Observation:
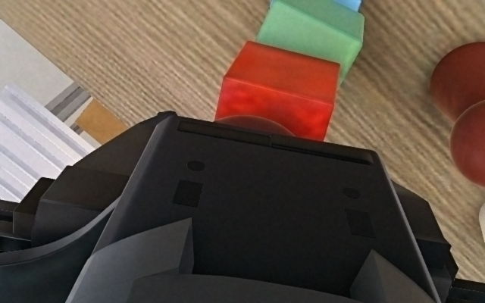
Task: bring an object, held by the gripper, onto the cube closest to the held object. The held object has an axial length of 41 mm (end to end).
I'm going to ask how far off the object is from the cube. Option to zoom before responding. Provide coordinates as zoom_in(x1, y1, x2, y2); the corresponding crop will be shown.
zoom_in(120, 40, 360, 280)
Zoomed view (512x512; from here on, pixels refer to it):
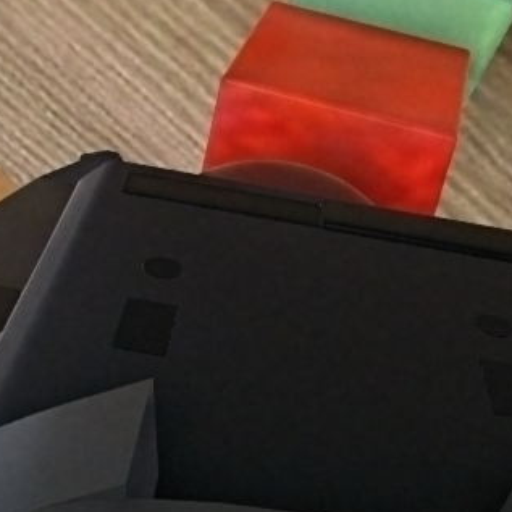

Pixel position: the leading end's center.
[275, 248]

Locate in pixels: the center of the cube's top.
[312, 212]

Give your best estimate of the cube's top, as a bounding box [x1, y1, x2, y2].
[177, 70, 465, 342]

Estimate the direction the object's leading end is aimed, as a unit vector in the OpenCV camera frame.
[0.12, -0.70, 0.70]

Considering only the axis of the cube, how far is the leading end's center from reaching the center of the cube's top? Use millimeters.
9.3 mm

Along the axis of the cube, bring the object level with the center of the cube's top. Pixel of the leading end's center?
[289, 210]

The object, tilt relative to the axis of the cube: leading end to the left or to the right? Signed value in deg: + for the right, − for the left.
-8.8

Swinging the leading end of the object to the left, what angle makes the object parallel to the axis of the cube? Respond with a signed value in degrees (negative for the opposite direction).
-8.8

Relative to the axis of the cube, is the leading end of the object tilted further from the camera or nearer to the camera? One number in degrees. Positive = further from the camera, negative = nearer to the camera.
-13.4

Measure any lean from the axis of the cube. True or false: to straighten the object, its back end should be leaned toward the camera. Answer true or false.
true

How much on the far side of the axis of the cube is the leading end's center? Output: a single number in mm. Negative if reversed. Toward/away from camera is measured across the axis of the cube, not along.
0.9

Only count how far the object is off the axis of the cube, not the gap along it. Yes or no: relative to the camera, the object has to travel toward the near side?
Yes
